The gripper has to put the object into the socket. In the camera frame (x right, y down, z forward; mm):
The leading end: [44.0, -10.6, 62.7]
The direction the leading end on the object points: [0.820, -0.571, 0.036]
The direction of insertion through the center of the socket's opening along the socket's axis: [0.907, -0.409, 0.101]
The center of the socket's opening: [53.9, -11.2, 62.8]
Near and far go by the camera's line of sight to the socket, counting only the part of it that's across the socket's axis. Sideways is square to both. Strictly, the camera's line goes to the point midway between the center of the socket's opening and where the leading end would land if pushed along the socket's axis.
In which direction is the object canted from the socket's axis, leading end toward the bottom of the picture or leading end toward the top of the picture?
Up

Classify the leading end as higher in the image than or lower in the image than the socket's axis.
Higher

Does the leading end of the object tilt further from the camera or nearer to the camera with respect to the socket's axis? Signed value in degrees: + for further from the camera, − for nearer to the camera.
-5
